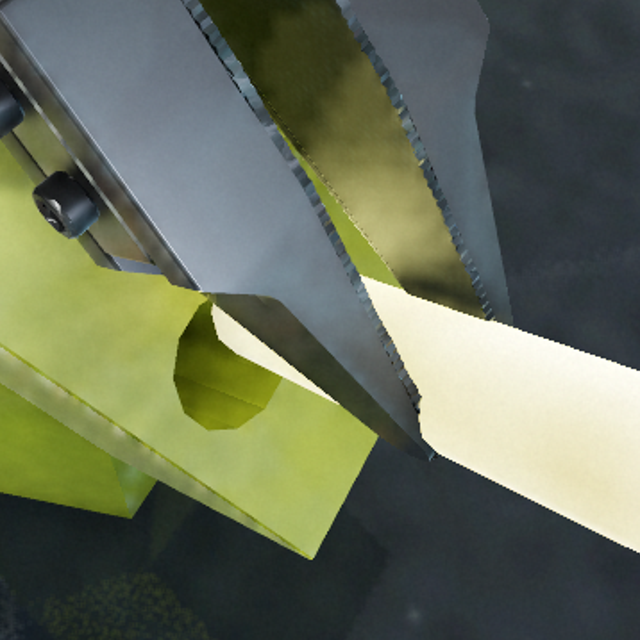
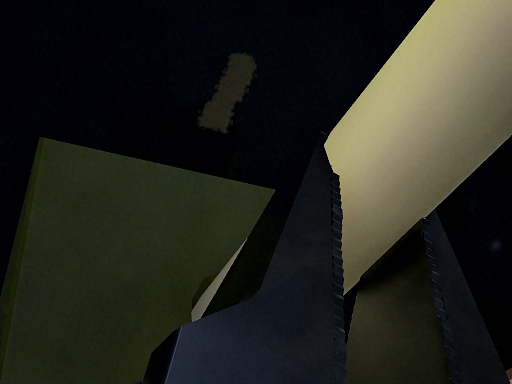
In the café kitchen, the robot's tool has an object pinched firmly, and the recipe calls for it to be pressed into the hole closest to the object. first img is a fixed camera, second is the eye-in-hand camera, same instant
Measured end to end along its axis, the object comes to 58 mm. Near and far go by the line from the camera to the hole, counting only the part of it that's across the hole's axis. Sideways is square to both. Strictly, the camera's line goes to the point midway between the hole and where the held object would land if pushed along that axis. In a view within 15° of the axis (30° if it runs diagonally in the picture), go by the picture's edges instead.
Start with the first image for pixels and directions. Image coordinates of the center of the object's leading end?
[258, 300]

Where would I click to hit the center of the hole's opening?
[233, 358]

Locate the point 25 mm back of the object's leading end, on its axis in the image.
[402, 360]

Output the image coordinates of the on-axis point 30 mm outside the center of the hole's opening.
[409, 420]

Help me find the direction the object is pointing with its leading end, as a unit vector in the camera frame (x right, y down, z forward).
[-0.60, -0.21, 0.77]

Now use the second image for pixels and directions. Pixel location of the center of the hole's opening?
[246, 318]

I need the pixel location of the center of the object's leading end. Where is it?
[234, 330]

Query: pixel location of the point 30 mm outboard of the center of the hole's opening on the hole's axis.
[335, 194]

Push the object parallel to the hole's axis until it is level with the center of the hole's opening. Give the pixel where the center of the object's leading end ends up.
[217, 355]

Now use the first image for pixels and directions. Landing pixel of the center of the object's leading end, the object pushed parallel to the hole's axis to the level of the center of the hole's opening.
[222, 290]

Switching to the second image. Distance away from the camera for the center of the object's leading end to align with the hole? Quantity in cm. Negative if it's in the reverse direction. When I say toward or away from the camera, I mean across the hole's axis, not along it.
0.95

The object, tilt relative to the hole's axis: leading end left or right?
left

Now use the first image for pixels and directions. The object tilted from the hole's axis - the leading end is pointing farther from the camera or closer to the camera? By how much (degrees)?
2° farther
